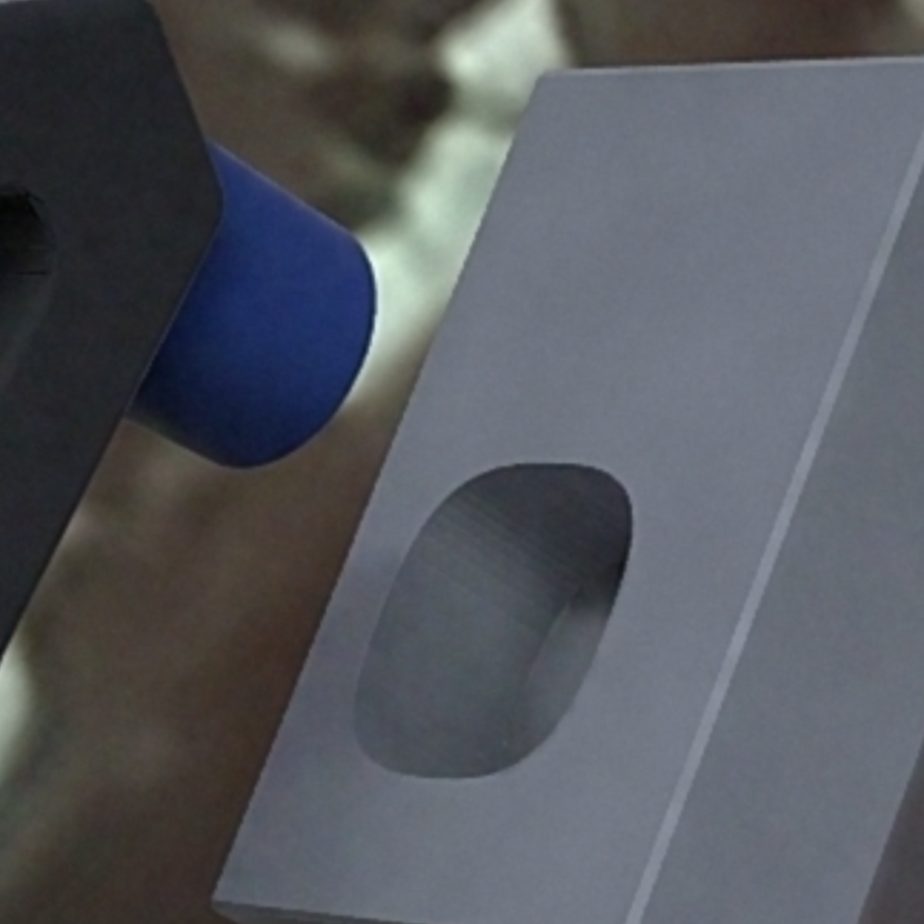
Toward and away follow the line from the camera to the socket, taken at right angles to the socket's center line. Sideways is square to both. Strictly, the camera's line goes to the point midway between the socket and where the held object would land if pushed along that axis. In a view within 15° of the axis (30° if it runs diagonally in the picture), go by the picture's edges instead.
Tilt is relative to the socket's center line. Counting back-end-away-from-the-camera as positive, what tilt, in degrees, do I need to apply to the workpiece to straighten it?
6 degrees

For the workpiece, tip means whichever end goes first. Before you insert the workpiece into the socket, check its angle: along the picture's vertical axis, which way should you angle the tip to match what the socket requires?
Down

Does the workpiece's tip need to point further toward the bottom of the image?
Yes

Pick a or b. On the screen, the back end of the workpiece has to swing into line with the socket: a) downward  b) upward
b

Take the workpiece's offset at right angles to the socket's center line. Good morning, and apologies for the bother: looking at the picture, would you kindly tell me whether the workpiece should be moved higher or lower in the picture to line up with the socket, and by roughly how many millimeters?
Lower, by 7.0 mm

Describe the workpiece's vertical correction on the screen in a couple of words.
Move it down

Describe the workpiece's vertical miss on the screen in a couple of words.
Too far up

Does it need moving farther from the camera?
Yes.
